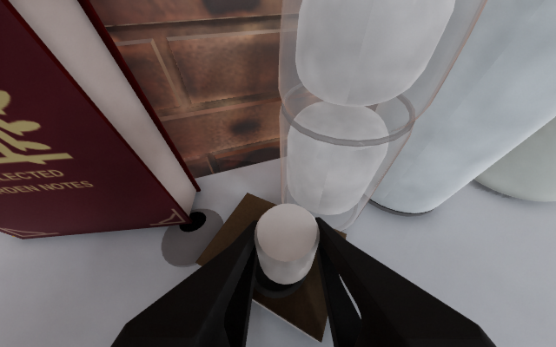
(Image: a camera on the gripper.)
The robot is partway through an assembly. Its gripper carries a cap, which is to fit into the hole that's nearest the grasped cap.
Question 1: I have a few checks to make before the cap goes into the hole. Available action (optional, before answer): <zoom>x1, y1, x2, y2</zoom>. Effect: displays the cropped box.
<zoom>230, 200, 350, 320</zoom>
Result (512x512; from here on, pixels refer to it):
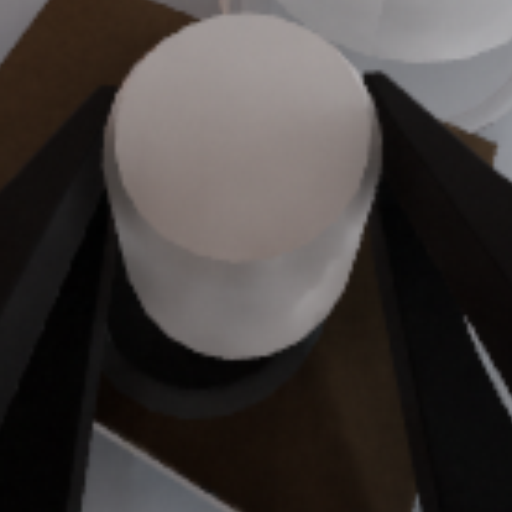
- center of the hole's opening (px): (204, 247)
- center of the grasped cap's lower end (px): (239, 218)
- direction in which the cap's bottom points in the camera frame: [0.02, 0.72, 0.69]
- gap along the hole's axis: 9.6 mm
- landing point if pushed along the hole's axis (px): (238, 237)
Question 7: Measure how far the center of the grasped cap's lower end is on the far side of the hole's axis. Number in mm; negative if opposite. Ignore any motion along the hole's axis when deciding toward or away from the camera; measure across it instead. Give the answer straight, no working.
1.6
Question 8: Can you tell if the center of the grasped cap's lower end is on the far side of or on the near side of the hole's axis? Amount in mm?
1.6 mm to the far side
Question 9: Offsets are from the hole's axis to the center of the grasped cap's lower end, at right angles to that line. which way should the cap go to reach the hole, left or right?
left
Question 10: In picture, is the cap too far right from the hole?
Yes
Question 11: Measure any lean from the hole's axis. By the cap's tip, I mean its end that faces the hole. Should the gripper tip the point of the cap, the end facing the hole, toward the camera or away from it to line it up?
Away from it
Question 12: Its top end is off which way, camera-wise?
Away from the camera.
